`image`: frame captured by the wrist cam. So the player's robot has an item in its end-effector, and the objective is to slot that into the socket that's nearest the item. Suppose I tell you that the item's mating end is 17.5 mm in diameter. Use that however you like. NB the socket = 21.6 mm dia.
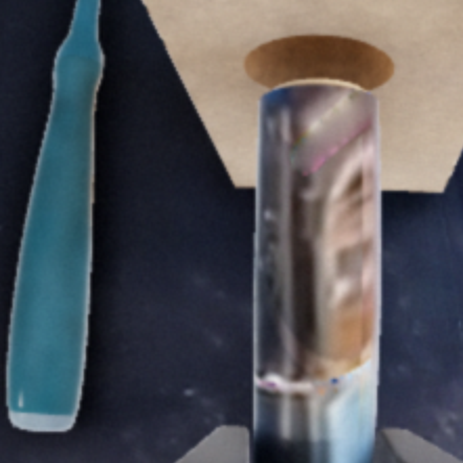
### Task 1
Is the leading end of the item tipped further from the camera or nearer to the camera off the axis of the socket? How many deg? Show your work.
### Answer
Leading end at (318, 92)
30 mm back along its center line: (317, 301)
If it were straight, that would be at (313, 299)
The difference has a component of 2.8 px further from the camera
At about 0.97 px/mm, that's 2.8 / 0.97 = 2.9 mm
Its tail end leans asin(2.9 / 30) = 6° that way, so its leading end points nearer to the camera
=> Nearer, 6°
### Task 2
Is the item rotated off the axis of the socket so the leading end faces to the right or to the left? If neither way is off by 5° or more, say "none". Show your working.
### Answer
Leading end at (318, 92)
30 mm back along its center line: (317, 301)
If it were straight, that would be at (313, 299)
The difference has a component of 3.9 px to the right
At about 7.29 px/mm, that's 3.9 / 7.29 = 0.5 mm
Its tail end leans asin(0.5 / 30) = 1° that way, so its leading end points to the left
=> none
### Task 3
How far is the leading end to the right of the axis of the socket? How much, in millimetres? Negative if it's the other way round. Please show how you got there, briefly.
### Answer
Leading end at (318, 92), socket at (318, 68)
Gap along the axis ≈ 3.6 mm
Pushed straight in, it lands at (319, 70)
Its miss has a component of 0.1 px to the right
Scale that way ≈ 6.96 px/mm
Offset = 0.1 / 6.96 = 0.0 mm
=> 0.0
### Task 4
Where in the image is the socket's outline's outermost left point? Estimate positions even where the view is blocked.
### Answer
(243, 67)
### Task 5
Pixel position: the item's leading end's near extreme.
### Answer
(319, 73)
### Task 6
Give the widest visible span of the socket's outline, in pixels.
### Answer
151 px
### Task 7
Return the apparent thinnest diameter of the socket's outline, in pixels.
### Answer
62 px
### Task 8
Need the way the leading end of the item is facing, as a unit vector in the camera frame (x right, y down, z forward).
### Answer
[0.02, -1.00, -0.04]
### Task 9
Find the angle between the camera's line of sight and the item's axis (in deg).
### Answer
73°
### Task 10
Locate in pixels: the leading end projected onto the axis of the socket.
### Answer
(318, 91)
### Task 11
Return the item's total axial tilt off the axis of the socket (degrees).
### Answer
6°
